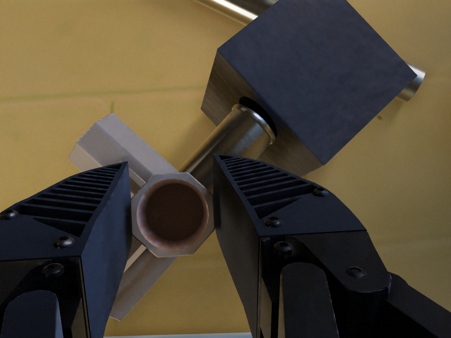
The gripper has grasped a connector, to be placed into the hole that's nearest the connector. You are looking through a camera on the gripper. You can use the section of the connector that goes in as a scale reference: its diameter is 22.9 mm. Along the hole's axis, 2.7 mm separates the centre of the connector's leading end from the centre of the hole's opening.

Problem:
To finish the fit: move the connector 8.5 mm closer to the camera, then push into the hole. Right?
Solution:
No. That move goes the wrong way. Tilt the connector's back end 7 degrees up in the image and 6 degrees closer to the camera, pivoting on its leading end. Shift the connector 8.5 mm farther from the camera. Then guide it straight in.
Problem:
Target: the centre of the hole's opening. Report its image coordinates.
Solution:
(257,118)
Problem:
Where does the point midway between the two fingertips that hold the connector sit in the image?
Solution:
(172,195)
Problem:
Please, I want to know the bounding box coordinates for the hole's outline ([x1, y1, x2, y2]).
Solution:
[239, 96, 277, 138]
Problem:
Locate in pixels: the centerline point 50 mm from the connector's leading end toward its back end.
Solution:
(179,206)
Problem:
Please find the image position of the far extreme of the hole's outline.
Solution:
(250,124)
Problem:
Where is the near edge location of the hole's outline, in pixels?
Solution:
(265,111)
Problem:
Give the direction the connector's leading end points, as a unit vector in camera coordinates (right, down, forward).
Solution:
[0.66, -0.74, 0.12]
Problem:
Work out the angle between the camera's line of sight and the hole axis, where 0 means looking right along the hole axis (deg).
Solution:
68 degrees
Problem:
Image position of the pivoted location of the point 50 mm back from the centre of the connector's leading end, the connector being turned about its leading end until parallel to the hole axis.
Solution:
(170,195)
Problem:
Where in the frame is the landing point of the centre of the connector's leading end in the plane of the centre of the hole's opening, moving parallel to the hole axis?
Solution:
(263,113)
